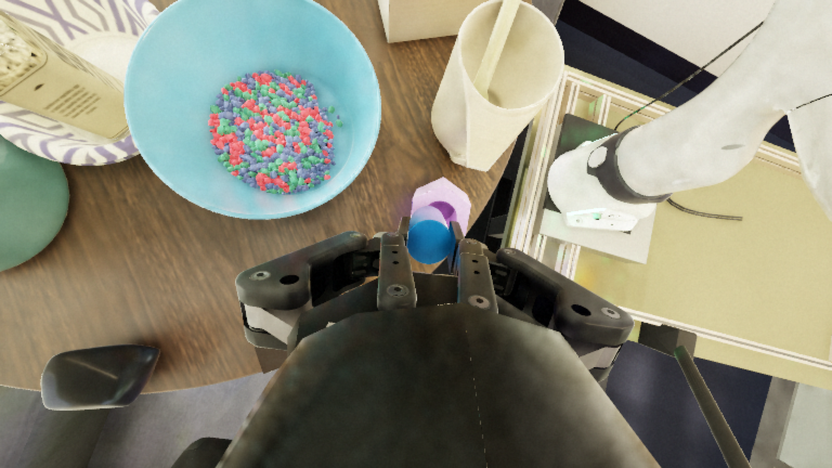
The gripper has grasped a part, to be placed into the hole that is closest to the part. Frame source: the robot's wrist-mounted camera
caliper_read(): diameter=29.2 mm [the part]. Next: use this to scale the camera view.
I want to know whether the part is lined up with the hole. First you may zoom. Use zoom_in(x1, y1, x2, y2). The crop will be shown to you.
zoom_in(380, 170, 490, 280)
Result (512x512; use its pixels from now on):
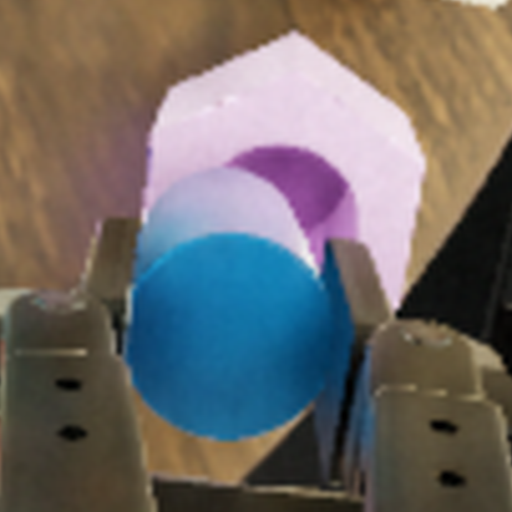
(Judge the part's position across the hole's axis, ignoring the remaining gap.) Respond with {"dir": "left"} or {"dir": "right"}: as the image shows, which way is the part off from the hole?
{"dir": "left"}
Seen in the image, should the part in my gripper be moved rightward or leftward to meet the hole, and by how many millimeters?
Rightward, 10.0 mm
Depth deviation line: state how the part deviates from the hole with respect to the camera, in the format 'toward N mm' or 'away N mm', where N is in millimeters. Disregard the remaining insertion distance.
away 4.3 mm
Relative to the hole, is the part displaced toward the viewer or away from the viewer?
Away from the viewer
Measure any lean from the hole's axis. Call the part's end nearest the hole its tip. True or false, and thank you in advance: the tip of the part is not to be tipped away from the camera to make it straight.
True
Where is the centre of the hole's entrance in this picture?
[277, 223]
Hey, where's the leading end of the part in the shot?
[220, 245]
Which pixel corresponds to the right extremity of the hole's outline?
[358, 231]
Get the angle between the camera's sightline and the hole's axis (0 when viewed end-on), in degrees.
18°
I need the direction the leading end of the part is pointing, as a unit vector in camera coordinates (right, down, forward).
[0.03, -0.26, 0.97]
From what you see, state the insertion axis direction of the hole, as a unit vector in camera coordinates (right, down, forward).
[0.10, -0.37, 0.92]
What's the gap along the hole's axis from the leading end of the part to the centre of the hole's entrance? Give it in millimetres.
Can't tell exactly at this size: roughly 0 to 15 mm. A closer look would settle it.
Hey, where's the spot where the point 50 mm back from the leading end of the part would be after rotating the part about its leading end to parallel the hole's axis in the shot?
[200, 360]
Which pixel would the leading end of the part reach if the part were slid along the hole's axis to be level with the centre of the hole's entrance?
[221, 240]
